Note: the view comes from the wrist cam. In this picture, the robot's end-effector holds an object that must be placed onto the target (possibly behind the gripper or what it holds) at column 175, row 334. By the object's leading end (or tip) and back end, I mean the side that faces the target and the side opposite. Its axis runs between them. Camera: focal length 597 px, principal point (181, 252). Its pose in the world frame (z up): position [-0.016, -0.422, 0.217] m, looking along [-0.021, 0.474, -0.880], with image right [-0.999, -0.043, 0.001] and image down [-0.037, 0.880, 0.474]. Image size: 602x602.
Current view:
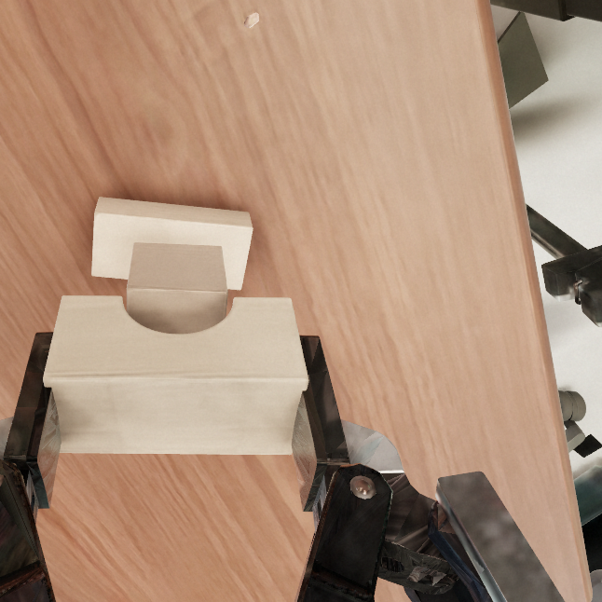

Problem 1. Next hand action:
Tilt the object's back end 9 degrees nearer to the camera, pivoting on its leading end. Shift the object 4.8 mm further from the camera. Then guide it straight on.
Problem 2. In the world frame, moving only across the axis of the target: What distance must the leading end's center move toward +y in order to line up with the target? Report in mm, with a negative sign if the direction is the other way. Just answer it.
4.8
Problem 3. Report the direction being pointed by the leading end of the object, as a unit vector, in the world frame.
[0.01, -0.15, -0.99]
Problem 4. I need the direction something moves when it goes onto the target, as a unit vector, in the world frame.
[0.00, 0.00, -1.00]
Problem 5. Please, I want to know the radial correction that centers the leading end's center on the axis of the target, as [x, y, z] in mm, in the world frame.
[0.1, 4.8, 0.0]
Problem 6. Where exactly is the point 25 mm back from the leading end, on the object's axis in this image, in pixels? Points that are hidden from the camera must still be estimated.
(175, 406)
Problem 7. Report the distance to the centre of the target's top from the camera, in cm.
17.8 cm
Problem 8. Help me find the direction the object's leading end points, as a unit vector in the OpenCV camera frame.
[0.00, -0.60, 0.80]
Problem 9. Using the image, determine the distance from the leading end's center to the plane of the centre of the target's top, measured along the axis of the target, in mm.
6.7 mm
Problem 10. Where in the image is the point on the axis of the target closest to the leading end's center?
(175, 348)
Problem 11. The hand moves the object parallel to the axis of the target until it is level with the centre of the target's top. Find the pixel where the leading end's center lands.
(176, 320)
